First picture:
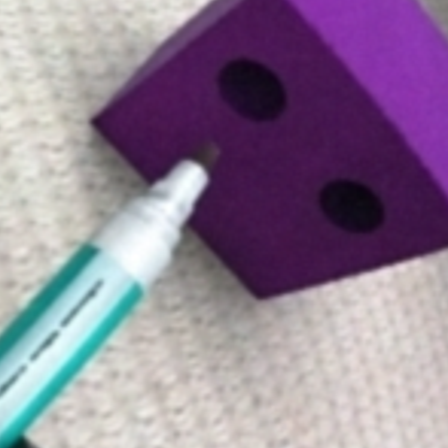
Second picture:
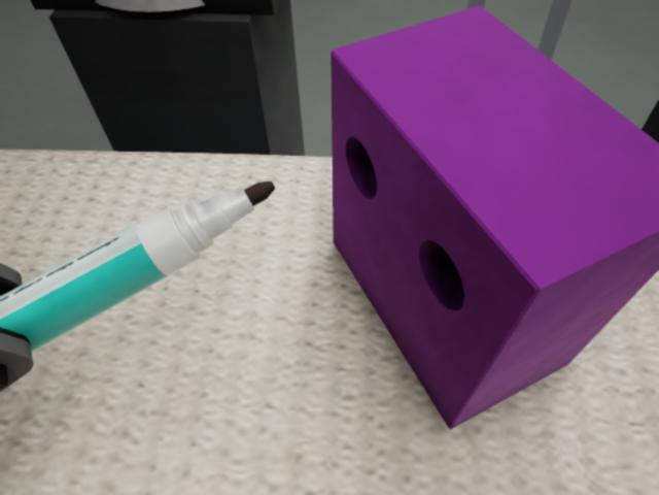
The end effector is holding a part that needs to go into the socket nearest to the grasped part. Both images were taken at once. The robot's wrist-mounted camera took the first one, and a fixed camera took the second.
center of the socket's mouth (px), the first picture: (251, 91)
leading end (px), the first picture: (214, 146)
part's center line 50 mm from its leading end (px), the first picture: (65, 323)
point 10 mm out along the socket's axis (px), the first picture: (235, 115)
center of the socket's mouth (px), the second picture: (360, 168)
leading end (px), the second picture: (273, 184)
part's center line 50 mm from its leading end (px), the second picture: (105, 275)
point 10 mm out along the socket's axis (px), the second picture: (329, 179)
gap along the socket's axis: 2.62 cm
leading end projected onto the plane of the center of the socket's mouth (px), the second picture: (359, 153)
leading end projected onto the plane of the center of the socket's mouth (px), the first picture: (260, 79)
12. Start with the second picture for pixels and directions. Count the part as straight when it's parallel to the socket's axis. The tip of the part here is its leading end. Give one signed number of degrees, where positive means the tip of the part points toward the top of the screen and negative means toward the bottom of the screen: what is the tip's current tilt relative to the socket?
8
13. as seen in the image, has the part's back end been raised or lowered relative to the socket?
it's been lowered.
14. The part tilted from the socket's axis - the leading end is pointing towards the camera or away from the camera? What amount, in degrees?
towards, 8 degrees
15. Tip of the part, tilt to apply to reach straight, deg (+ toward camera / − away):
-8°
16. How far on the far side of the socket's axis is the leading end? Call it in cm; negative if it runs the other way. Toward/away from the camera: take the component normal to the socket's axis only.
-0.28
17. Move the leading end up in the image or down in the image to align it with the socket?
down
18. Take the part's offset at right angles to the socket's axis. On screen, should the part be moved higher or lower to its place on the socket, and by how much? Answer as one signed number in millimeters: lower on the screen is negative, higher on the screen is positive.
-4.1 mm
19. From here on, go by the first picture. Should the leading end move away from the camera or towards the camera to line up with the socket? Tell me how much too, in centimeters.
away, 0.50 cm
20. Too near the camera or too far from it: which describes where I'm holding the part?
Too near the camera.
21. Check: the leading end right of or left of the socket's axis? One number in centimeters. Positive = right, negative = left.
+0.03
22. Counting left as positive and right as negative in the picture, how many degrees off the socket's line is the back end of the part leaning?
3°
